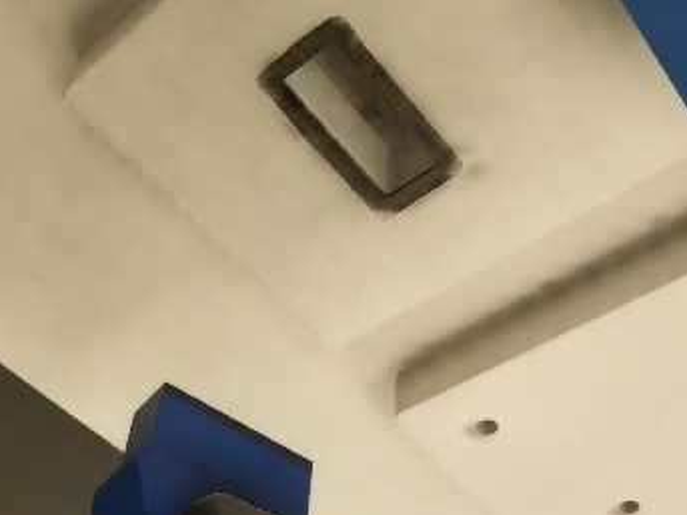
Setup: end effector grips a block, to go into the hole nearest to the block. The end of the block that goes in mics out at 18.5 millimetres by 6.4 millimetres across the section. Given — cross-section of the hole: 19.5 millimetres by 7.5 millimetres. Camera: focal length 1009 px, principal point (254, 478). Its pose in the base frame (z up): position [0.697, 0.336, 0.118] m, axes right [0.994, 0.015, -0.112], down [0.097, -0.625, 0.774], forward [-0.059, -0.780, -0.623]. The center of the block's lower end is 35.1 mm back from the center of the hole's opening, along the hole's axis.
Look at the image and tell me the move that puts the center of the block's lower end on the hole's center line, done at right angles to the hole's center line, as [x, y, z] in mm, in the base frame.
[11.1, 15.4, 0.0]
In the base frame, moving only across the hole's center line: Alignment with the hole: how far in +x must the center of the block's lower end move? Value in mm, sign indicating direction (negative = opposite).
11.1
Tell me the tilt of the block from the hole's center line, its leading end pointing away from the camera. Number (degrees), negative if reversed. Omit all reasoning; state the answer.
-1
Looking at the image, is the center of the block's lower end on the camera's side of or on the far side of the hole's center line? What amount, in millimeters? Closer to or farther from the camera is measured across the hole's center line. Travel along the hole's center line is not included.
far side, 16.0 mm
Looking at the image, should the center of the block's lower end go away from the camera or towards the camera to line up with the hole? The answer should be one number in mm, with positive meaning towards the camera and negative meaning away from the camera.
16.0
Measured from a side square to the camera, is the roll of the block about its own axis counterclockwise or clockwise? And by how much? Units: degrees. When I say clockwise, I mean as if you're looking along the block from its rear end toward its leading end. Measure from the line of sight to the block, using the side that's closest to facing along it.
clockwise, 28°
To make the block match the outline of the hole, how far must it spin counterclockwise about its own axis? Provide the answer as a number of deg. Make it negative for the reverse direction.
-12
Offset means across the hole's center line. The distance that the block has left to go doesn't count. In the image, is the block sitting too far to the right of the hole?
No
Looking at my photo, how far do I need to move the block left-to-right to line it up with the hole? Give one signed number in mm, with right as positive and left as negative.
+10.2 mm
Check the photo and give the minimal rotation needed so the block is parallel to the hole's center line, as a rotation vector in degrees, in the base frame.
[-1, 0, 0]
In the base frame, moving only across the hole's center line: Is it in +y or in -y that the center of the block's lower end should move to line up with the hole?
+y
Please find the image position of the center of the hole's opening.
(361, 125)
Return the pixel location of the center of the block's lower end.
(224, 438)
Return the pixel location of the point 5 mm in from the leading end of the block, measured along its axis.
(218, 475)
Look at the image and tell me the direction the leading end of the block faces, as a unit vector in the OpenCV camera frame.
[0.11, -0.79, 0.61]
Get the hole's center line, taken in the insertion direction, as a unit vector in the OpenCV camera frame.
[0.11, -0.77, 0.62]
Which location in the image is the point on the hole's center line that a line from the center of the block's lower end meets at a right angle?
(343, 338)
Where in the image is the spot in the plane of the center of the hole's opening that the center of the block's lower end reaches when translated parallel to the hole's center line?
(261, 228)
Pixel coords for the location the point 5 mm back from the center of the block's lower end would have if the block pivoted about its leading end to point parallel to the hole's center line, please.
(218, 475)
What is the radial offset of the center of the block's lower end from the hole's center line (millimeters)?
19.0 mm
